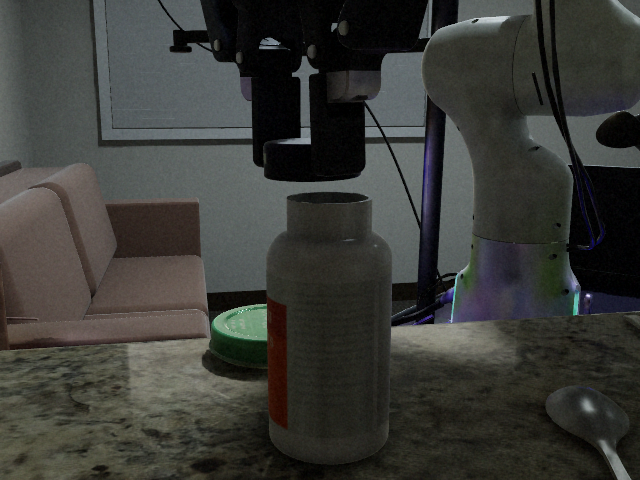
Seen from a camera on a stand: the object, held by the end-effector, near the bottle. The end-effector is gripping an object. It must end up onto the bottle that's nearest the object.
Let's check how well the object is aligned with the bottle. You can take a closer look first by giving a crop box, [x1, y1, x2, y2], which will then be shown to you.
[200, 110, 400, 310]
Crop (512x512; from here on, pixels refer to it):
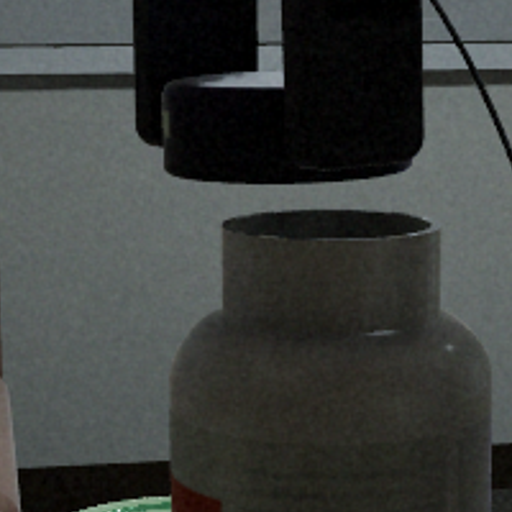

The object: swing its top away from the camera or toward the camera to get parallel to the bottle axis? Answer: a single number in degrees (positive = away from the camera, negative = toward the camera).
1

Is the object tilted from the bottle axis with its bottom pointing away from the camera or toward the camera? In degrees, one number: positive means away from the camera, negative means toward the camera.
1

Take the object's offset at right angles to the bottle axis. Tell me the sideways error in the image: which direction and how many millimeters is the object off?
Left, 6.8 mm

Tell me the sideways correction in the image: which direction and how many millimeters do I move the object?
Right, 6.8 mm

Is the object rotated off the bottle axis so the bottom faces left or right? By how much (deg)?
Right, 1°

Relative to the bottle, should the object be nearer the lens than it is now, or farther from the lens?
Nearer

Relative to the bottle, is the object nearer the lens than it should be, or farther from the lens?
Farther

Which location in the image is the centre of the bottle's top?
[331, 224]

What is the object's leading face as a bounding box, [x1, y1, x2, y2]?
[164, 154, 411, 185]

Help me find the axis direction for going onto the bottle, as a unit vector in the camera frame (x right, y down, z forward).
[0.00, 0.98, 0.20]

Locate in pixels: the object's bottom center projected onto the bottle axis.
[331, 179]

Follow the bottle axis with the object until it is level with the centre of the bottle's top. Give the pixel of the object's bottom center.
[288, 211]

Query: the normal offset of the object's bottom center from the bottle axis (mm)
16.1 mm
